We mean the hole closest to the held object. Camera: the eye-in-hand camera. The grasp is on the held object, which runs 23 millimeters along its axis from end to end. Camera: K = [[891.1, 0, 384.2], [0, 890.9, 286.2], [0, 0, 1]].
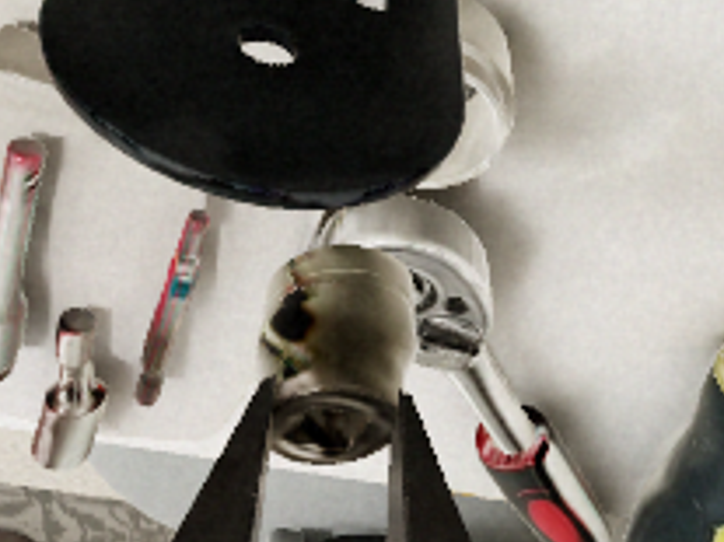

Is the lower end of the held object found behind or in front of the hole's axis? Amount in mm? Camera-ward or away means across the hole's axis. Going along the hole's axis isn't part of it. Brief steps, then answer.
Leading end at (340, 291), hole at (427, 129)
Gap along the axis ≈ 29.1 mm
Pushed straight in, it lands at (353, 150)
Its miss has a component of 25.0 px away from the viewer
Scale that way ≈ 5.17 px/mm
Offset = 25.0 / 5.17 = 4.8 mm
Answer: 4.8 mm behind
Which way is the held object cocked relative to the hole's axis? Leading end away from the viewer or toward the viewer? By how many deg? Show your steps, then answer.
Leading end at (340, 291)
20 mm back along its center line: (330, 418)
If it were straight, that would be at (328, 419)
The difference has a component of 1.2 px toward the viewer
At about 4.71 px/mm, that's 1.2 / 4.71 = 0.3 mm
Its tail end leans asin(0.3 / 20) = 1° that way, so its leading end points away from the viewer
Answer: 1 deg away
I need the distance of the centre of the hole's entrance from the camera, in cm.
13.6 cm
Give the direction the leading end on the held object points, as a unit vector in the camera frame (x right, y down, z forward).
[0.02, -0.74, 0.67]
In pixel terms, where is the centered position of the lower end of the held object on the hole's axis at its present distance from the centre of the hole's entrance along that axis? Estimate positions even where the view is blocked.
(426, 271)
